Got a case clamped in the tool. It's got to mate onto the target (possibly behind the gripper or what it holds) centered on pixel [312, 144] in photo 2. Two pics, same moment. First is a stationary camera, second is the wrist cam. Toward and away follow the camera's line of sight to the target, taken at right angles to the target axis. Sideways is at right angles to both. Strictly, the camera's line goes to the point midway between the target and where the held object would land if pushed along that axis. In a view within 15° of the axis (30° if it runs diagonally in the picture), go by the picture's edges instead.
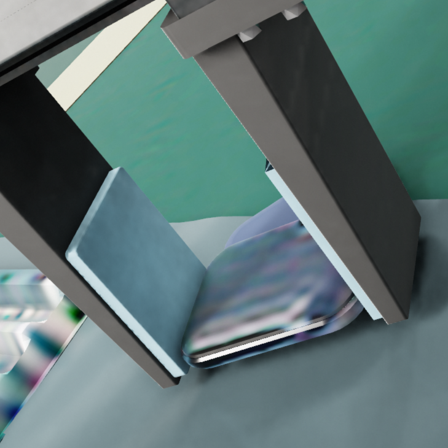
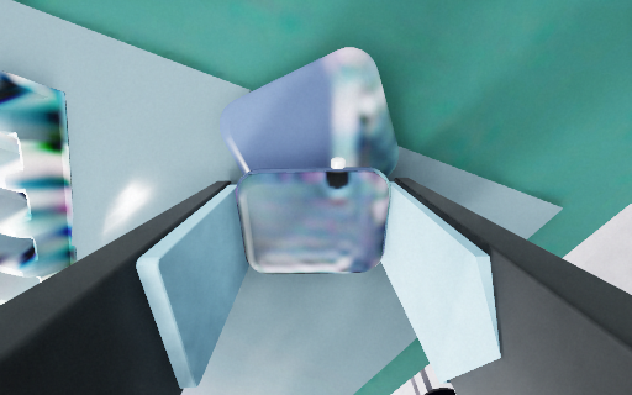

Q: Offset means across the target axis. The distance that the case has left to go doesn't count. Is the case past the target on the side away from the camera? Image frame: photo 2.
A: Yes

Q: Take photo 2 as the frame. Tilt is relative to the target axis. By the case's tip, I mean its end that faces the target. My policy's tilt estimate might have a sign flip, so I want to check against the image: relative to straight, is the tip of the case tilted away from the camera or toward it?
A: The tip is tilted away from the camera.

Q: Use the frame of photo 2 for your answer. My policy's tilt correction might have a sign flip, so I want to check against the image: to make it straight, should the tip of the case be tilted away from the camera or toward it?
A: The tip should be tilted toward the camera.

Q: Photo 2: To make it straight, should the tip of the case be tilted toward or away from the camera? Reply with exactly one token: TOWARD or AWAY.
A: TOWARD
